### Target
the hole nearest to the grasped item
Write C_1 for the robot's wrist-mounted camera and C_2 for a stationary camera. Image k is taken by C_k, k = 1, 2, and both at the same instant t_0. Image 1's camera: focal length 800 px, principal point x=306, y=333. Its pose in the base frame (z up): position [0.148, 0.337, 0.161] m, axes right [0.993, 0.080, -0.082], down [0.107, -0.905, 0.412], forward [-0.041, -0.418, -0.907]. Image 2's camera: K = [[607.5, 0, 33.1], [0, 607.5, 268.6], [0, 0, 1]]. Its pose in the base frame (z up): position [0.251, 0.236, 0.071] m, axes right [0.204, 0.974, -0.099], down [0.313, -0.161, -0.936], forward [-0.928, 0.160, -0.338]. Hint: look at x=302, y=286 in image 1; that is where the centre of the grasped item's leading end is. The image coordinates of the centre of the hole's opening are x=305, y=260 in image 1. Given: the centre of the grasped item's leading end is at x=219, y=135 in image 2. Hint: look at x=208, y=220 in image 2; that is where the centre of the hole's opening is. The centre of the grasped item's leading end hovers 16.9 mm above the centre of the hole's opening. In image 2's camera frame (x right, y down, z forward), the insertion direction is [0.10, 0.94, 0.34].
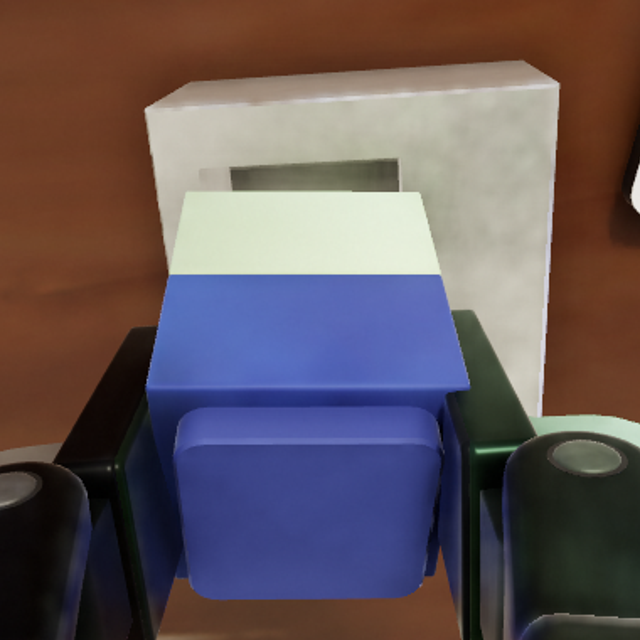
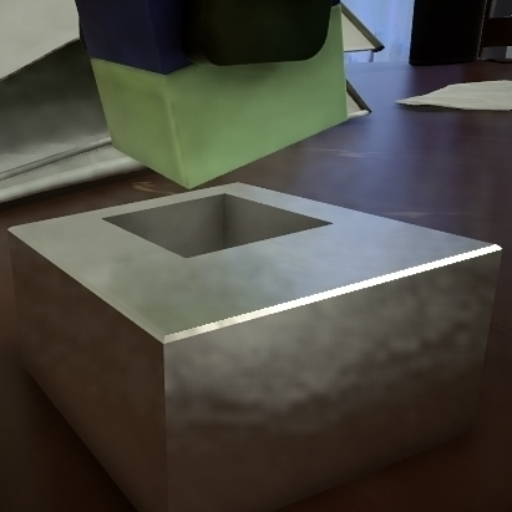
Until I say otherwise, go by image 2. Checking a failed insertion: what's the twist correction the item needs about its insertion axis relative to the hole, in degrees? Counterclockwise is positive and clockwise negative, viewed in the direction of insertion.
5.2°
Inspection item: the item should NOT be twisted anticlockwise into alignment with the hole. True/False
False
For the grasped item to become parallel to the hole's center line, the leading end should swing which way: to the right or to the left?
left
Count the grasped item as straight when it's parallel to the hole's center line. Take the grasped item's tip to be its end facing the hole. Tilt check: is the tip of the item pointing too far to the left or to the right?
right
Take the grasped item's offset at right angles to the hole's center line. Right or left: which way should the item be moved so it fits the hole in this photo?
left
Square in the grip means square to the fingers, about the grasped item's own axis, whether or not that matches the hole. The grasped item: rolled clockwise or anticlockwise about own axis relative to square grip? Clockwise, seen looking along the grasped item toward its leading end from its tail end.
clockwise
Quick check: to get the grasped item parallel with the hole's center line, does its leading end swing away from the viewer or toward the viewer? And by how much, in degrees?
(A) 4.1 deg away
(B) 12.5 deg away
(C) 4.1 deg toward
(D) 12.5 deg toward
D
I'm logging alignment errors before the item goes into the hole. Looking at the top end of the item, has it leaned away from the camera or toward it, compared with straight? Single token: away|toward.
toward
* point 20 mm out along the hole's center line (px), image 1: x=294, y=305
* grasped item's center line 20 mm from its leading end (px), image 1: x=304, y=377
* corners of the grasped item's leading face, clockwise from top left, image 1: x=185, y=190, x=420, y=190, x=400, y=367, x=201, y=367
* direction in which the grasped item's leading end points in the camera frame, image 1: [-0.02, -0.63, 0.78]
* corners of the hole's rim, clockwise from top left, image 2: x=100, y=218, x=225, y=193, x=334, y=223, x=185, y=258
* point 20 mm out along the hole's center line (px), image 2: x=208, y=120
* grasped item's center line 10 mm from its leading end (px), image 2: x=210, y=85
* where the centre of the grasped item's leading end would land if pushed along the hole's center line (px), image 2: x=218, y=220
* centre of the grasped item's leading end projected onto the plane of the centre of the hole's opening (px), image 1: x=310, y=249
